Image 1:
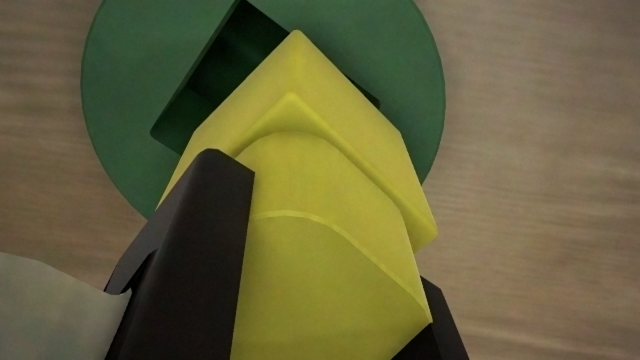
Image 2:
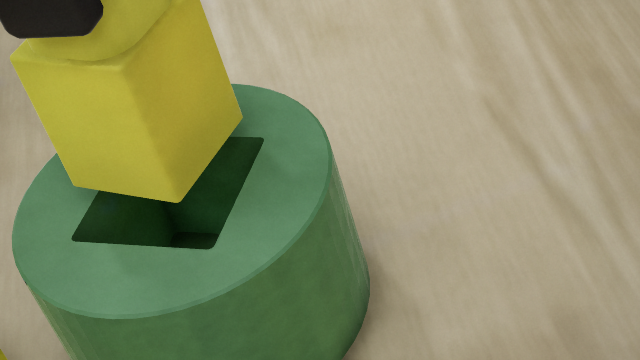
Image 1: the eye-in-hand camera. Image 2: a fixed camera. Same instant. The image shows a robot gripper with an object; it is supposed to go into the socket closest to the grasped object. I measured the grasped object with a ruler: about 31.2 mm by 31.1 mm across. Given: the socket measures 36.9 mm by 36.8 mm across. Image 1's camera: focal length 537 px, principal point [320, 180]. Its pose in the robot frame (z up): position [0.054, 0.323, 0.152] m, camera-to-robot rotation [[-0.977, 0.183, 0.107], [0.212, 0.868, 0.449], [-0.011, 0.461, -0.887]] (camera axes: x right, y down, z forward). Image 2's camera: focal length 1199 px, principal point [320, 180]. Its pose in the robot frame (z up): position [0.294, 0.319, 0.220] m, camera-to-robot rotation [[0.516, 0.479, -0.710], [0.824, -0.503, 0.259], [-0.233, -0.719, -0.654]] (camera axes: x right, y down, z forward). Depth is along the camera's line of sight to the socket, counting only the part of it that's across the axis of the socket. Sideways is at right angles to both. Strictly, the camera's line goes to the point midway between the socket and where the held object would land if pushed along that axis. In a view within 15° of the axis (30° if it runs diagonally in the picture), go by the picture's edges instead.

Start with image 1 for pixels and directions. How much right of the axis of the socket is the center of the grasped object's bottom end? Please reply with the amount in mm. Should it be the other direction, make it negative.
7.7
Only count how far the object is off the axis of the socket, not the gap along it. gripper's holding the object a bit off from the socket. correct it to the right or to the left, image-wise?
to the left
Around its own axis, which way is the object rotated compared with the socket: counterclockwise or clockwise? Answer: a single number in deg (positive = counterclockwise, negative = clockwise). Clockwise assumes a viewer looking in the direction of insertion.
-9
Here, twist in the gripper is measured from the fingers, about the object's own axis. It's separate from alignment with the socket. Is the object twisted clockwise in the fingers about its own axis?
yes
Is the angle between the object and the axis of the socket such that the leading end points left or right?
left
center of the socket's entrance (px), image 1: [263, 119]
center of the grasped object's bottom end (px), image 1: [297, 134]
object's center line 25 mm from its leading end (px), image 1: [294, 192]
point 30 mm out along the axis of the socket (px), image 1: [244, 184]
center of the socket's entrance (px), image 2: [169, 188]
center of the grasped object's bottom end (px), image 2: [158, 151]
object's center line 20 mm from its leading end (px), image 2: [130, 84]
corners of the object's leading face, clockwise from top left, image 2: [140, 103], [244, 116], [179, 204], [71, 186]
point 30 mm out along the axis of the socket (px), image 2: [126, 90]
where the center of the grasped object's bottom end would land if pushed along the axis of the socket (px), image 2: [166, 168]
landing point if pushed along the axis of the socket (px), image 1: [298, 124]
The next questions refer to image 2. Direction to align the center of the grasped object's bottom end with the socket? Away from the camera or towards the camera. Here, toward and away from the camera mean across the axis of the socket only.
towards
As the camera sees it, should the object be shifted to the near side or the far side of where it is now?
the near side
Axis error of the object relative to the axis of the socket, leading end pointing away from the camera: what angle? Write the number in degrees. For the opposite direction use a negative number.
-2
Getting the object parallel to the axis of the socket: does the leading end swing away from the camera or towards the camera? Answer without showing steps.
away
